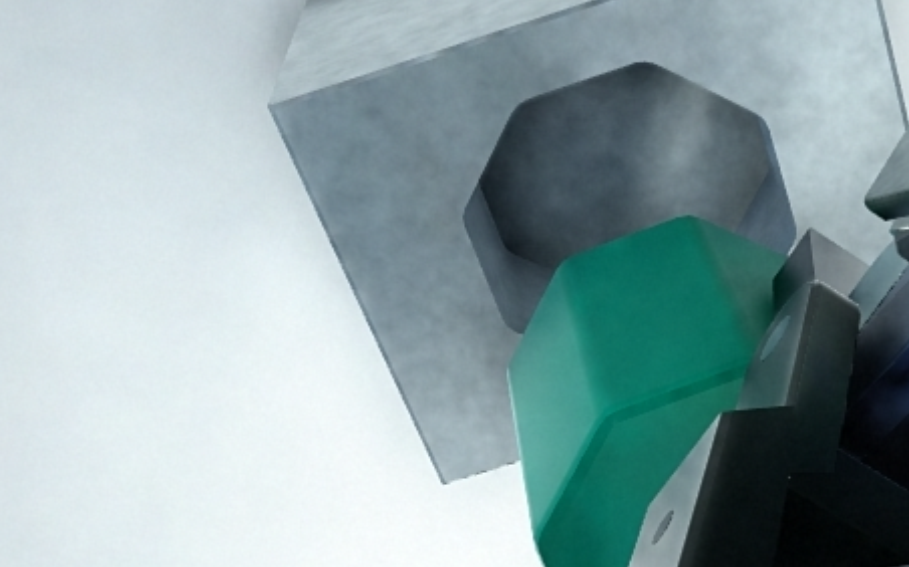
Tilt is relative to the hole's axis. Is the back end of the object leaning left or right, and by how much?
Right, 4°
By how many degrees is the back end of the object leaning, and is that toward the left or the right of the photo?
4°, toward the right.
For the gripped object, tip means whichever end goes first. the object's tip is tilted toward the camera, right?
no
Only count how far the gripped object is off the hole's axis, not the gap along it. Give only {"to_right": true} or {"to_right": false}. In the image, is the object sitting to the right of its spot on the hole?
{"to_right": true}
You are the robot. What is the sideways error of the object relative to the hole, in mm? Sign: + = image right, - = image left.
+1.7 mm
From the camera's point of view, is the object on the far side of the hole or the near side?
The far side
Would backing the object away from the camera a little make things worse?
Yes
